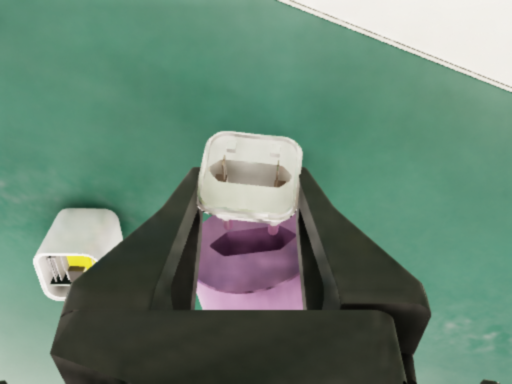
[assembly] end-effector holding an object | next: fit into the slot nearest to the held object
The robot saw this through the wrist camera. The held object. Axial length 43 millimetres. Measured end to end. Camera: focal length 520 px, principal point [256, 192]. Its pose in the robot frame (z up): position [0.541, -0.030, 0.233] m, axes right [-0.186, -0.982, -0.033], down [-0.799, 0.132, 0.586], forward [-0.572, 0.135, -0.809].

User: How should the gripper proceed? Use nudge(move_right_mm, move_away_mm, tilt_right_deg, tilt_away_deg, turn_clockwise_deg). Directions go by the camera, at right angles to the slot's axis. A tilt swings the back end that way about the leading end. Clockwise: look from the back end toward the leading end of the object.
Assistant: nudge(-0.2, -0.7, -6, 24, 0)
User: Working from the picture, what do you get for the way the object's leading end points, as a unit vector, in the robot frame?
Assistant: [-0.91, 0.19, -0.37]
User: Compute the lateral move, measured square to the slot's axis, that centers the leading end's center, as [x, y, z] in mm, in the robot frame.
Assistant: [0.0, 0.1, 0.7]
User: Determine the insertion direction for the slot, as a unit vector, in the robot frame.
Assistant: [-1.00, 0.00, 0.00]
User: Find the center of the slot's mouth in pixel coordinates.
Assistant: [252, 240]
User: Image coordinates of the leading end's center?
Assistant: [250, 230]
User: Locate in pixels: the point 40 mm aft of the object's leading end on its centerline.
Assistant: [250, 173]
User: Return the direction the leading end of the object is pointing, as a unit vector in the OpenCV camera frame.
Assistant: [0.00, 0.53, 0.85]
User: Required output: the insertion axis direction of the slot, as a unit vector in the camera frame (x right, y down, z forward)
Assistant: [0.19, 0.80, 0.57]
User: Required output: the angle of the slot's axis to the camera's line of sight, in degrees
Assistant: 50.0°
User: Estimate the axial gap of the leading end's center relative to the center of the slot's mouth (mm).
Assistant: 4.8 mm
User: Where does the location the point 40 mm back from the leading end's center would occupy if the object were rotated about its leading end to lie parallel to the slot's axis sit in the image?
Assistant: [228, 144]
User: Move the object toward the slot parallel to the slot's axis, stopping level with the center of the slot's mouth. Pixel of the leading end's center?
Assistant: [252, 239]
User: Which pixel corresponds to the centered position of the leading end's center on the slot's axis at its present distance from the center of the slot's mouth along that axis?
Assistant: [250, 231]
